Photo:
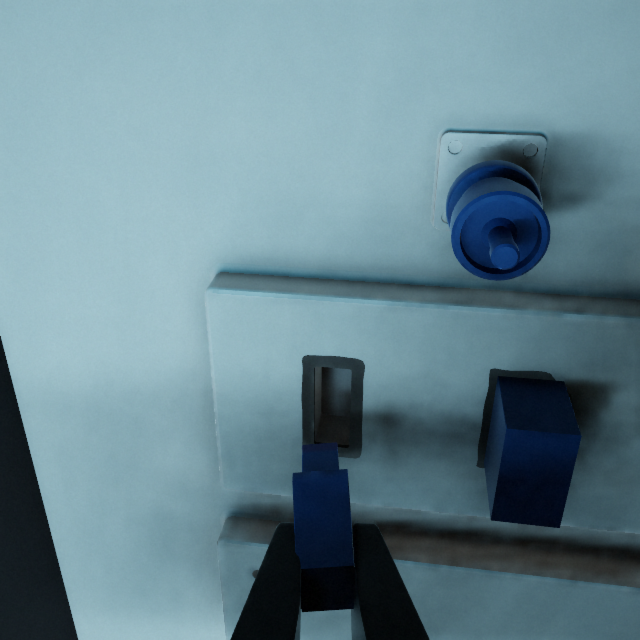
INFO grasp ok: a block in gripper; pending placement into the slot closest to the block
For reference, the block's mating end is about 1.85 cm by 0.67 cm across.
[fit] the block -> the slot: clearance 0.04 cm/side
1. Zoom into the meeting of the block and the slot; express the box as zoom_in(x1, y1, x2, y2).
zoom_in(70, 230, 460, 620)
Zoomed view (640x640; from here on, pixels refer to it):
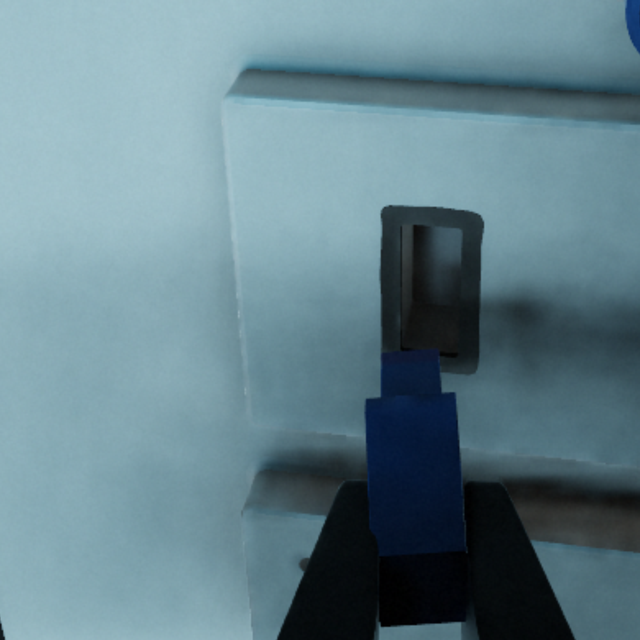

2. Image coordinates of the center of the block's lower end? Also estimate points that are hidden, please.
(415, 412)

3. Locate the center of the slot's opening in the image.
(430, 292)

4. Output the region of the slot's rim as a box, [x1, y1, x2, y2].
[400, 223, 462, 358]

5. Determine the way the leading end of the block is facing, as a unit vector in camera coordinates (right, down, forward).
[-0.02, -0.45, 0.89]

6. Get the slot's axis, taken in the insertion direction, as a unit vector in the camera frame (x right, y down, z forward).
[0.14, -0.47, 0.87]

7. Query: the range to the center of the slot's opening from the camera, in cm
13.5 cm

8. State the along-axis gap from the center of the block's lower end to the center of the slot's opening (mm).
10.2 mm

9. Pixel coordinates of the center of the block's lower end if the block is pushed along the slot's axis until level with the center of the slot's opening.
(427, 358)

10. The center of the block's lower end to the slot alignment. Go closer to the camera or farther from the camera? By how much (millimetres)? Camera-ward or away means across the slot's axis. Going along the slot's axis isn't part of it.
closer, 10.1 mm

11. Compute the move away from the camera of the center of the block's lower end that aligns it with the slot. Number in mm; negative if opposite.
-10.1

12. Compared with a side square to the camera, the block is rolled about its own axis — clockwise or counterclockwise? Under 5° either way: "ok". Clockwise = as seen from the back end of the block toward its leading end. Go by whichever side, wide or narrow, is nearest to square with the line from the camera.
ok

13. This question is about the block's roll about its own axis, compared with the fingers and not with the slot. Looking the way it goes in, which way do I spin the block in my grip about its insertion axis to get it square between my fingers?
Clockwise

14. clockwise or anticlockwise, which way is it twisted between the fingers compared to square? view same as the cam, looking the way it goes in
anticlockwise

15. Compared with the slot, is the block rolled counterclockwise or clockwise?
counterclockwise

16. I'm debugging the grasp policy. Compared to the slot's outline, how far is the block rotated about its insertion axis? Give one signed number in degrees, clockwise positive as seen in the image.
-5°

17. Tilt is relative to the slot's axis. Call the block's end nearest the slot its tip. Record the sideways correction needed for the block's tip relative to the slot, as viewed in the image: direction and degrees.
Right, 9°

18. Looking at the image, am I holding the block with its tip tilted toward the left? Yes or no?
Yes

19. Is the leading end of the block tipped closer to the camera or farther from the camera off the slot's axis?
farther
